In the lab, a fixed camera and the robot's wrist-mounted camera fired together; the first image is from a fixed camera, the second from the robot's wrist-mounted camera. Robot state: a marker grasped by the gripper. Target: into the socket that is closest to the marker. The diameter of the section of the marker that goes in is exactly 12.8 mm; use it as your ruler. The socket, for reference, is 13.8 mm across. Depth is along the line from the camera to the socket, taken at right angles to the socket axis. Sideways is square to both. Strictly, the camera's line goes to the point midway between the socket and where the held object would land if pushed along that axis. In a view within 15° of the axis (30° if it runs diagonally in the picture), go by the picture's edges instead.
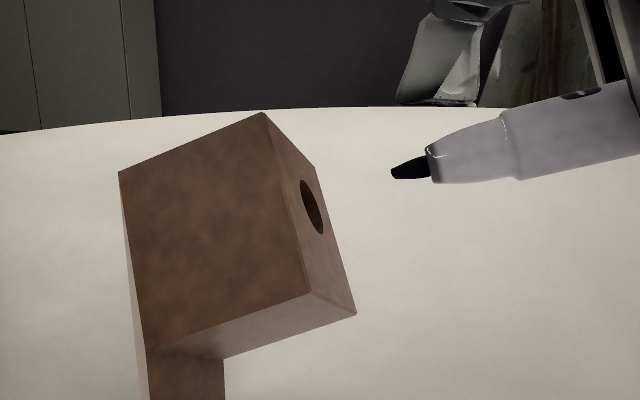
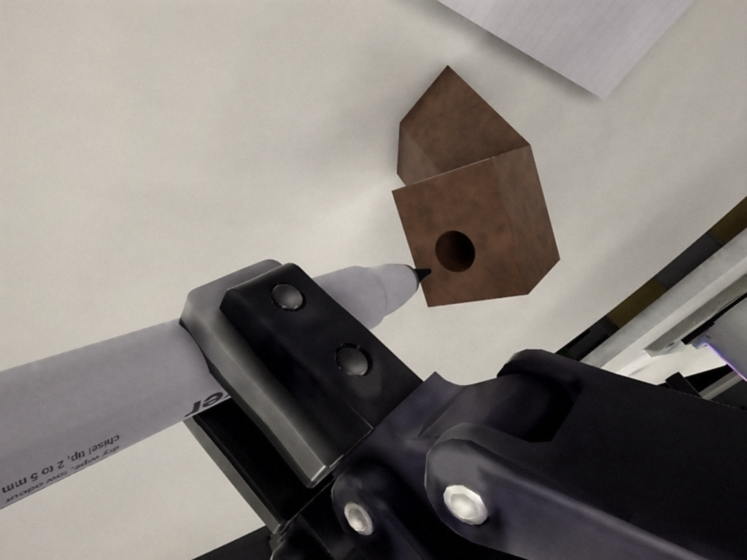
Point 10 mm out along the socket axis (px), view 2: [440, 260]
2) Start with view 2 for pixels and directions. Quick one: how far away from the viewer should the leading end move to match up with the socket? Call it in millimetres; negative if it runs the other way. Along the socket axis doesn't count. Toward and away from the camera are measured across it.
0.2
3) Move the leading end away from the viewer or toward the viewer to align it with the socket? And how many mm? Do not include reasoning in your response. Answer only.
Away, 0.2 mm
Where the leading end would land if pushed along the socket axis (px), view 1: [310, 205]
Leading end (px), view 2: [425, 272]
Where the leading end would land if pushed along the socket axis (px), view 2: [455, 252]
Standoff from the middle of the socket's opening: 20.3 mm
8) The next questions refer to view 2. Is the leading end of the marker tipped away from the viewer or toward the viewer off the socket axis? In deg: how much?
Toward, 3 deg
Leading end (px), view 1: [391, 174]
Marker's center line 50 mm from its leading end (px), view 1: [616, 120]
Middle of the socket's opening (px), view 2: [454, 251]
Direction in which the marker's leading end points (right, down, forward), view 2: [0.66, -0.24, 0.72]
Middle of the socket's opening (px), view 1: [311, 207]
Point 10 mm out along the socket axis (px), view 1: [350, 192]
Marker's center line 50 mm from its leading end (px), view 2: [288, 325]
